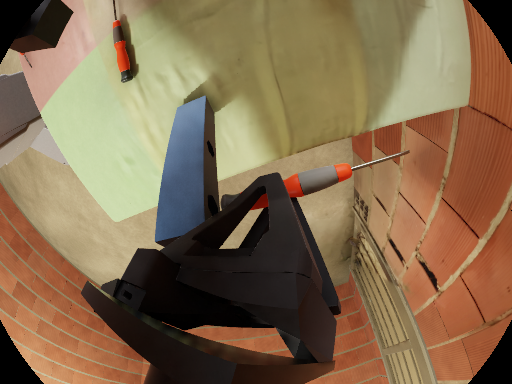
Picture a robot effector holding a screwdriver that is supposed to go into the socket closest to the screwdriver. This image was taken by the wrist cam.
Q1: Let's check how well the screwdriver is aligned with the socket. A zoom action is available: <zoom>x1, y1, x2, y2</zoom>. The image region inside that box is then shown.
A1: <zoom>160, 150, 310, 300</zoom>
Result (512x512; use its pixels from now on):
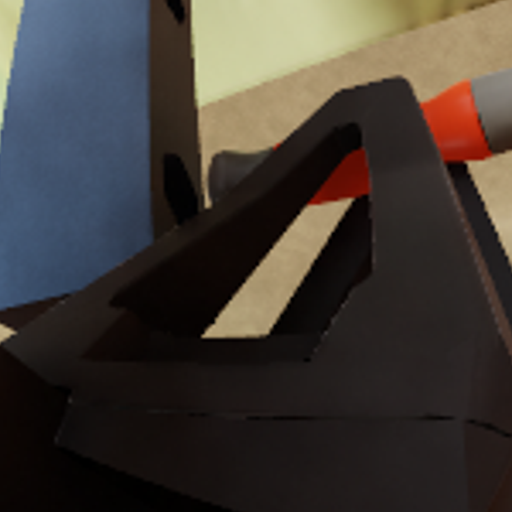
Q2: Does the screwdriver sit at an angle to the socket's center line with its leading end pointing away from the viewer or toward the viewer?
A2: Away
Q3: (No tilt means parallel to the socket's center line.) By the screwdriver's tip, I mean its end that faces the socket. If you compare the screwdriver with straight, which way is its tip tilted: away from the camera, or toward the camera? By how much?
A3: Away from the camera, 12 degrees
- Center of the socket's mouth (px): [181, 193]
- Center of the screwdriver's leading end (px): [221, 194]
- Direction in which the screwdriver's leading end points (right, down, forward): [-0.91, 0.28, 0.31]
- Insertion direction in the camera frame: [-0.95, 0.28, 0.11]
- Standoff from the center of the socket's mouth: 8 mm
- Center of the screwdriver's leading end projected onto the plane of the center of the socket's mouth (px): [184, 204]
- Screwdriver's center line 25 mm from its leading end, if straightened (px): [340, 159]
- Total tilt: 12°
